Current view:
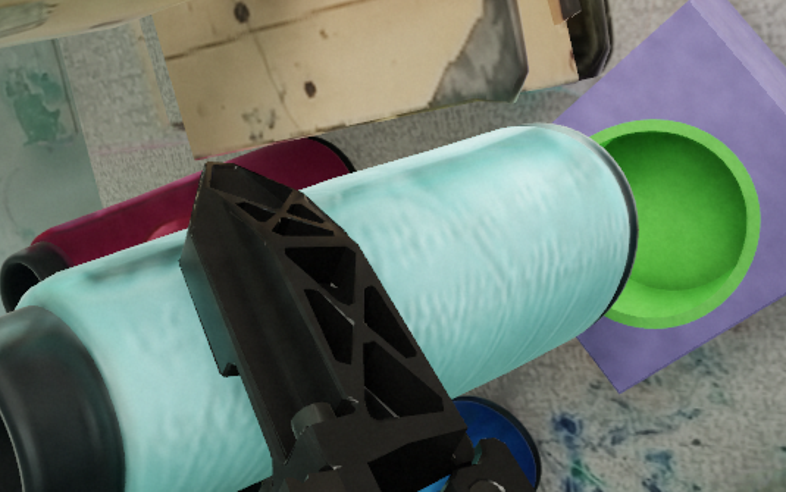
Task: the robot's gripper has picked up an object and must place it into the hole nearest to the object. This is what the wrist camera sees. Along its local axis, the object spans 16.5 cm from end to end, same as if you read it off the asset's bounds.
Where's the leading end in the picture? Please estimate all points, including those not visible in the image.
(532, 230)
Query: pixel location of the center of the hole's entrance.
(644, 224)
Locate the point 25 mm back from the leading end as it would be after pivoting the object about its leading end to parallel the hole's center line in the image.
(496, 253)
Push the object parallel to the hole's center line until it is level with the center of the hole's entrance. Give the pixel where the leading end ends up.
(601, 188)
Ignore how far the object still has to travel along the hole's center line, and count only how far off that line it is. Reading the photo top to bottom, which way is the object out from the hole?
Toward the top
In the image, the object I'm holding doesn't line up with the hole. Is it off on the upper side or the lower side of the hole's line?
upper
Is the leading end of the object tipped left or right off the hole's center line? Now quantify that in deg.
5.9 degrees right
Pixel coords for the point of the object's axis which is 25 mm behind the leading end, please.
(488, 247)
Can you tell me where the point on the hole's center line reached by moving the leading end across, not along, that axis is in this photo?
(583, 275)
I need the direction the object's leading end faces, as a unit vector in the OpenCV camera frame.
[0.59, -0.16, 0.79]
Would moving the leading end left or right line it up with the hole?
right
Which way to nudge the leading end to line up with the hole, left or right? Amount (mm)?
17.3 mm right
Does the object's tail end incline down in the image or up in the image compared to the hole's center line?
up
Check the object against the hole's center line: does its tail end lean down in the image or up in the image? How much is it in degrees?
2.7 degrees up
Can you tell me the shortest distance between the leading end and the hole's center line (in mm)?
20.8
